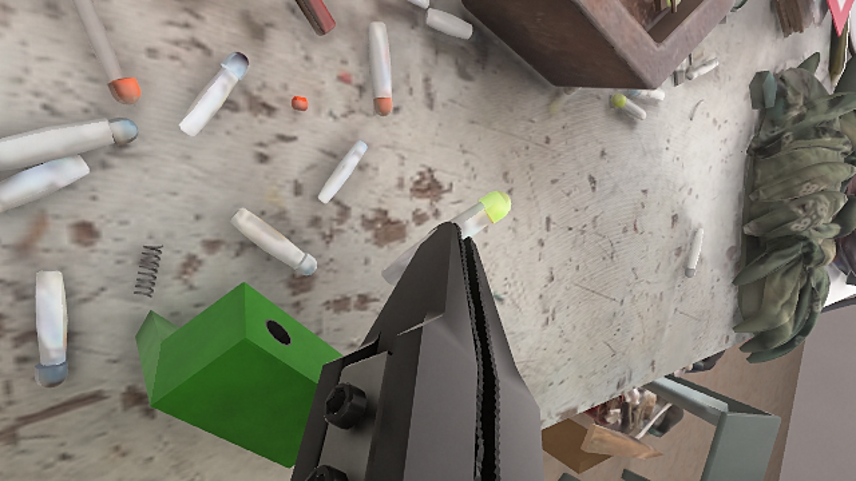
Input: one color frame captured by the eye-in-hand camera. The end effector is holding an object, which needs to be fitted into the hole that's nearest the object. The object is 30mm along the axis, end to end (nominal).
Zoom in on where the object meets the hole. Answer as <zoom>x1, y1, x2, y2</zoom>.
<zoom>200, 181, 500, 481</zoom>
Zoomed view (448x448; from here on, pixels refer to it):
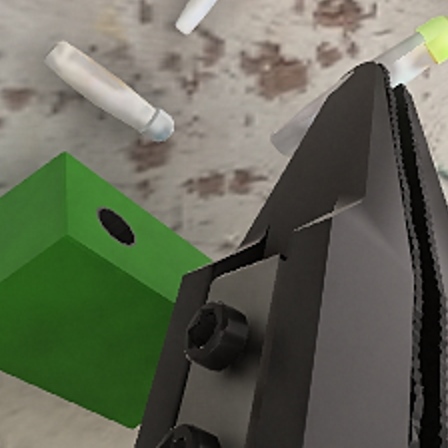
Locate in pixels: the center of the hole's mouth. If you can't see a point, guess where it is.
(116, 226)
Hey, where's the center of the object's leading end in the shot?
(278, 148)
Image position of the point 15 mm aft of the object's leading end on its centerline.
(367, 87)
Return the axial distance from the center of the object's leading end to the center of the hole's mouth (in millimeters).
26.6 mm
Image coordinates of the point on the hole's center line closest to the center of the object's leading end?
(263, 121)
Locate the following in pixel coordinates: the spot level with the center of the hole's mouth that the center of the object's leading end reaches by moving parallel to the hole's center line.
(126, 255)
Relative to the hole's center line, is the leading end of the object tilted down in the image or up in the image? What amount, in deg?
Up, 1°
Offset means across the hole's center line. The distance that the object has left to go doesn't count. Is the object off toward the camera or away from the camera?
toward the camera
